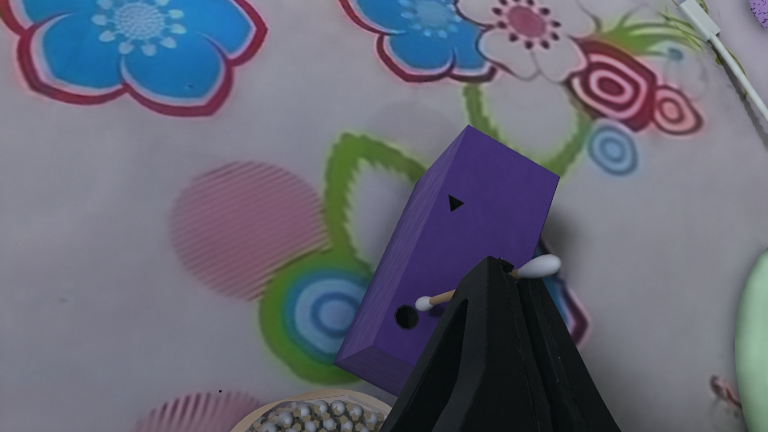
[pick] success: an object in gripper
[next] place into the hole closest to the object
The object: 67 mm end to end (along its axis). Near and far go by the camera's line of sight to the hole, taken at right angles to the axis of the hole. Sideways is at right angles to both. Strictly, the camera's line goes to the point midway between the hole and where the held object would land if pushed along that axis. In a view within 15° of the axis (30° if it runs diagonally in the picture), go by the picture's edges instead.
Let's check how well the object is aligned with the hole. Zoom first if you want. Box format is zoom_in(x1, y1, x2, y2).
zoom_in(370, 260, 470, 360)
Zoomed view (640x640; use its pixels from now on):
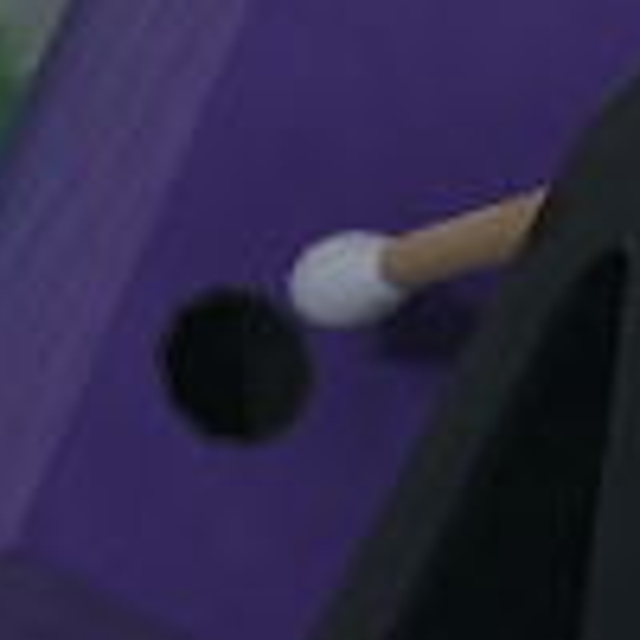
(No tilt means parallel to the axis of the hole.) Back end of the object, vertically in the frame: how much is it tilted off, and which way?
5°, down
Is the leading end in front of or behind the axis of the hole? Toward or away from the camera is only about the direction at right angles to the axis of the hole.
behind
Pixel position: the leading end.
(315, 291)
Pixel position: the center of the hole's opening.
(235, 366)
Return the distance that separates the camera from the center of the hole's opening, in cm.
17.6 cm
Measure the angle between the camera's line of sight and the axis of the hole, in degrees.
22
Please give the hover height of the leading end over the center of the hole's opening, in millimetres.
7.5
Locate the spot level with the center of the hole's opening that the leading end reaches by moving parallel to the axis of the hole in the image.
(259, 322)
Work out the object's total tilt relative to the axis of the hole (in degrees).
5
